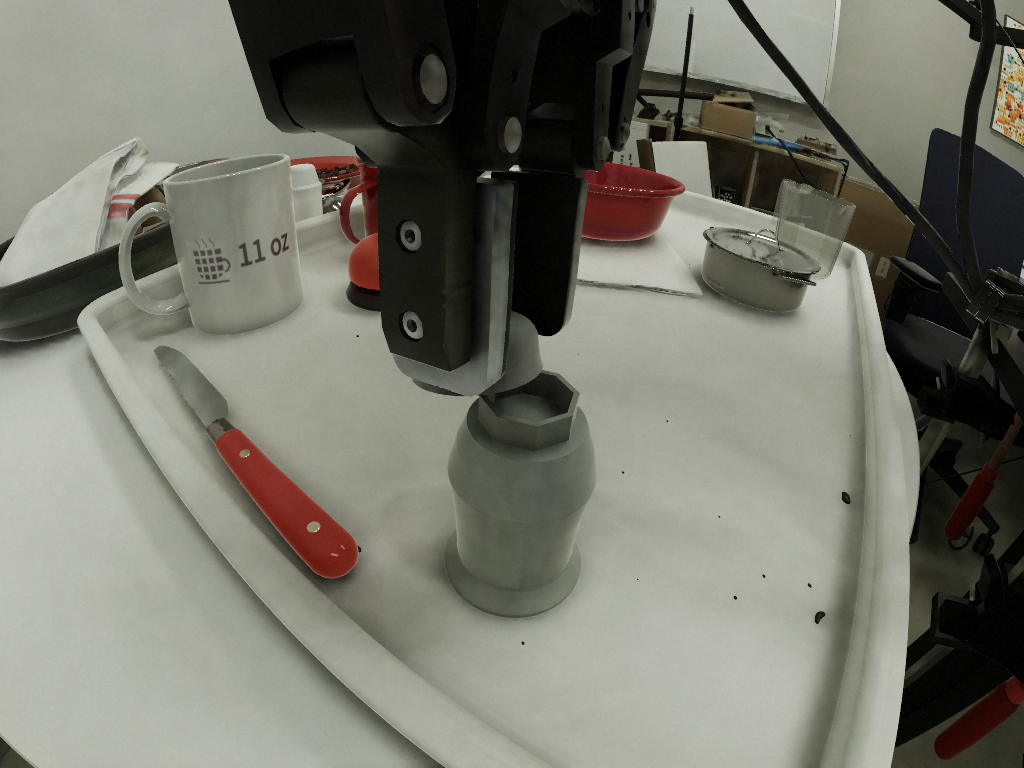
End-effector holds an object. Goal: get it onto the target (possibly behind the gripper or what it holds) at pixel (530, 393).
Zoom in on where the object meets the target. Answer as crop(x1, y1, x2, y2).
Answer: crop(290, 230, 640, 580)
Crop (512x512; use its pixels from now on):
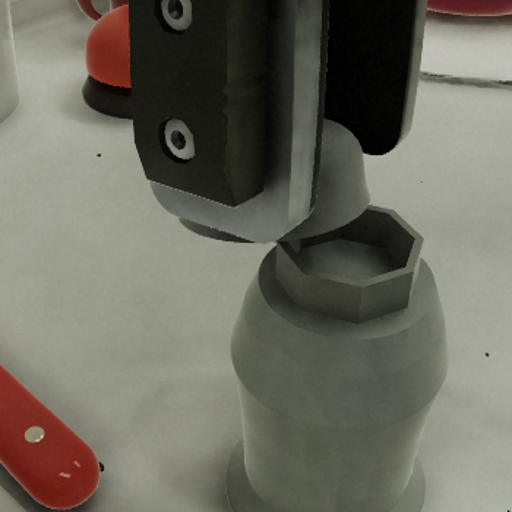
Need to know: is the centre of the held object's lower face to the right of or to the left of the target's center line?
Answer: Left
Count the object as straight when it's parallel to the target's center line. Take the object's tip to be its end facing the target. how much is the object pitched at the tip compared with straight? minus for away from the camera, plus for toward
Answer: +9.9°
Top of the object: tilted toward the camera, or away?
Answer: Away
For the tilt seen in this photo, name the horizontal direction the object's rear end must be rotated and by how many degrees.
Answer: Right, 6.7°
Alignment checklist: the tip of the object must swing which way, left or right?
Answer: left
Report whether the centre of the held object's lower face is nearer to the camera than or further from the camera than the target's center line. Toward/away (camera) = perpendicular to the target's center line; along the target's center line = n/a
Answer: Nearer
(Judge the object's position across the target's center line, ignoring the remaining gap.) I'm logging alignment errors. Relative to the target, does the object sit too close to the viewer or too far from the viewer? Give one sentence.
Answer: It sits too close to the viewer.
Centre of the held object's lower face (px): (273,200)
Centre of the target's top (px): (351,239)
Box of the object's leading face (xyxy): [177, 166, 370, 242]
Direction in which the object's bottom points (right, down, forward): [0.05, 0.91, 0.42]
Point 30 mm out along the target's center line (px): (368,64)
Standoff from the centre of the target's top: 7.3 mm
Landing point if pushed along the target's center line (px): (272,238)
